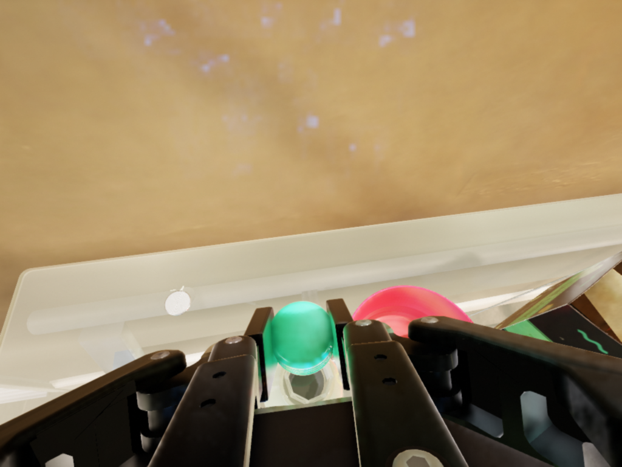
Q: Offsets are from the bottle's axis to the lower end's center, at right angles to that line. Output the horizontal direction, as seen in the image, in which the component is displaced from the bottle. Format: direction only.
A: left

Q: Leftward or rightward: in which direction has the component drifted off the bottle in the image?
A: Leftward

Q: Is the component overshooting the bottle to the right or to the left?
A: left

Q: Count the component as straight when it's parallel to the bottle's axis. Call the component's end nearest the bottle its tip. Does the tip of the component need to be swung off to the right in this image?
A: No.

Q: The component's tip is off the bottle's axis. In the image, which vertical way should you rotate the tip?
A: Up

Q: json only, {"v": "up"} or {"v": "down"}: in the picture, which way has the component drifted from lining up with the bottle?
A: {"v": "up"}

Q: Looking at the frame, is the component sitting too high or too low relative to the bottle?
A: Too high

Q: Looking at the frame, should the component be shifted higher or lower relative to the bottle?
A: Lower
